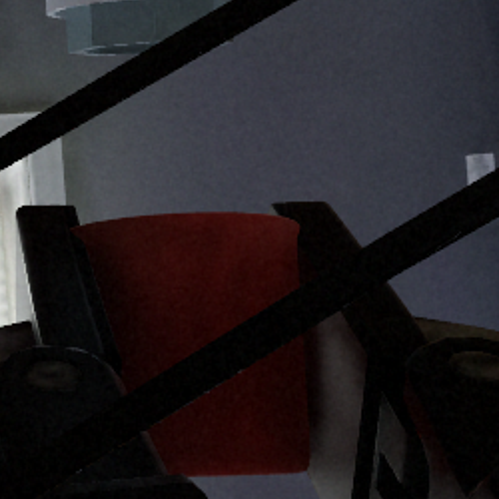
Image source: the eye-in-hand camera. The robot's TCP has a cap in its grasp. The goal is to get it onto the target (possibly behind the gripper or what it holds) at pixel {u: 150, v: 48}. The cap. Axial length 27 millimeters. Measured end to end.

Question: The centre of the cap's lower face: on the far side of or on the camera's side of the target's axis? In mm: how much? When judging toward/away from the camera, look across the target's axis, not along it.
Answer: Hard to tell from this view: somewhere between 14.0 mm to the camera's side and 1.0 mm to the camera's side. I'd look again from closer, or from another side.
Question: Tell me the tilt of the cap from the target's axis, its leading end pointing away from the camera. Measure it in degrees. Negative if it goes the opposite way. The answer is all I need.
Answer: +11
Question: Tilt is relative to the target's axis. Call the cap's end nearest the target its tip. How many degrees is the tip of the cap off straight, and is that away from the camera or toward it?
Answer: 11°, away from the camera
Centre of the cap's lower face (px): [177, 231]
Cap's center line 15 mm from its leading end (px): [185, 366]
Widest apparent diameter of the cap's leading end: 241 px
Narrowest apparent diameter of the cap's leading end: 34 px
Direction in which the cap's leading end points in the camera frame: [-0.02, -0.98, 0.20]
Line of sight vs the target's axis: 86°
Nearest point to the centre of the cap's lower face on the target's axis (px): [159, 229]
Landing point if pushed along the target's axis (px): [167, 42]
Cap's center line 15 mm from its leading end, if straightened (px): [184, 365]
